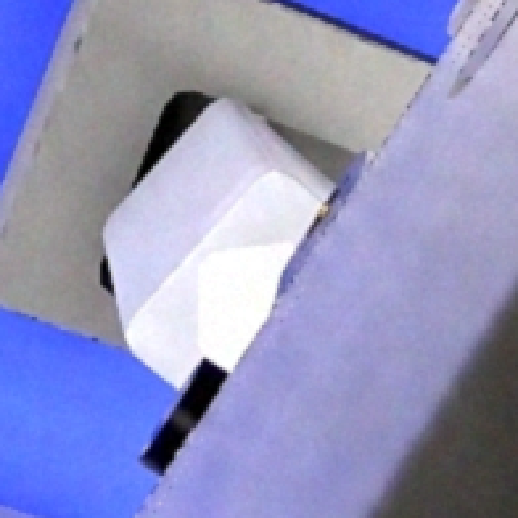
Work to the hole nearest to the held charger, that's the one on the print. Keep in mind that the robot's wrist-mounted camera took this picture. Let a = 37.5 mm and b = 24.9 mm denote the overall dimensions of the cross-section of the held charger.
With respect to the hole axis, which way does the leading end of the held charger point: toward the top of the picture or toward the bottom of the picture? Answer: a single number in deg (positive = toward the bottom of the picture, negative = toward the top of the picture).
-1
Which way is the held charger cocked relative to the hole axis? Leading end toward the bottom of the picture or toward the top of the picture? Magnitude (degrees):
up, 1°
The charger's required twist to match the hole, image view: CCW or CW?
CCW
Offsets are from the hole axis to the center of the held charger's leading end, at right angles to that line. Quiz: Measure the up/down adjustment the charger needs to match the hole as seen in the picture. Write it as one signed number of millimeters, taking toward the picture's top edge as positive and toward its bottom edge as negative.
+1.0 mm
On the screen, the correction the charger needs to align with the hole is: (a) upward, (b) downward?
(a) upward
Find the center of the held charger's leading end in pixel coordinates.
(266, 252)
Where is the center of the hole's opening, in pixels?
(280, 240)
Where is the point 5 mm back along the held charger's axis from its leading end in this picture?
(272, 263)
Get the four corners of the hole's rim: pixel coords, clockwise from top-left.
(173, 82), (464, 193), (380, 390), (91, 288)
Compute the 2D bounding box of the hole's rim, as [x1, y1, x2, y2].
[91, 82, 464, 390]
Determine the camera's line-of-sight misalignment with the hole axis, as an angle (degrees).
17°
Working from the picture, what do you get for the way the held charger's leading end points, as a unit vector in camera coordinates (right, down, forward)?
[-0.15, -0.20, 0.97]
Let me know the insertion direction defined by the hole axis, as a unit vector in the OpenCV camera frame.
[-0.15, -0.18, 0.97]
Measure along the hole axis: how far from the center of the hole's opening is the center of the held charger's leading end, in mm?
1.9 mm
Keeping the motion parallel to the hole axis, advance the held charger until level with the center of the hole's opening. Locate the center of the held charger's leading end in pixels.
(264, 248)
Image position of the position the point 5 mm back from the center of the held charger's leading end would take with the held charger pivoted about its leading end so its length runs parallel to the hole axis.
(272, 262)
